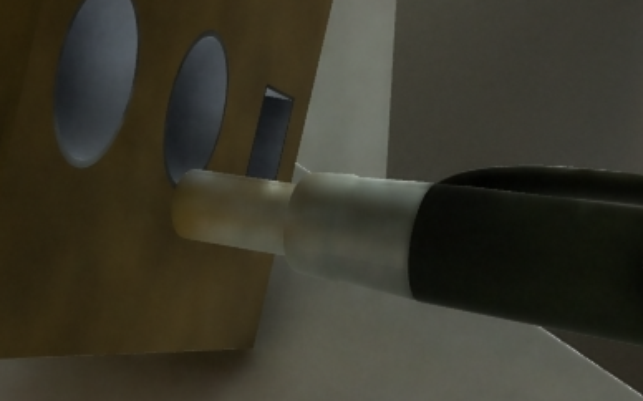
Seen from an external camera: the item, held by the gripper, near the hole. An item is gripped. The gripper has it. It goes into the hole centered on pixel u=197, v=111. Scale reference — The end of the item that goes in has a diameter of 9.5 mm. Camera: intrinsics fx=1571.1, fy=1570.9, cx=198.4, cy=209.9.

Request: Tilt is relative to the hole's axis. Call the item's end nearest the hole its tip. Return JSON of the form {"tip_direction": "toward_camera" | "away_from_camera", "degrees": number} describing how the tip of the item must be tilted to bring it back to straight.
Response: {"tip_direction": "toward_camera", "degrees": 6}
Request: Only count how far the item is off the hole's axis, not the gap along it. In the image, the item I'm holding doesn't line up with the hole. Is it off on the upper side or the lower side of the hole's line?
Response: lower
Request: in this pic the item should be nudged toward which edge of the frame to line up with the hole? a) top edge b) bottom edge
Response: a
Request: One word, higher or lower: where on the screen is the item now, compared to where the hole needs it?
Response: lower
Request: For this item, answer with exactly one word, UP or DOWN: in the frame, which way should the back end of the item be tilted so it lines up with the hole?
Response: DOWN
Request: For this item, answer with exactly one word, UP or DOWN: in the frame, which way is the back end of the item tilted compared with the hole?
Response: UP
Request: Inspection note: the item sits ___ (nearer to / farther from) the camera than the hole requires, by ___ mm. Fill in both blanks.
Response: Nearer to, 4 mm
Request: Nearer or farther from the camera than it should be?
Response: nearer
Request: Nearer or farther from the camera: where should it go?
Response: farther
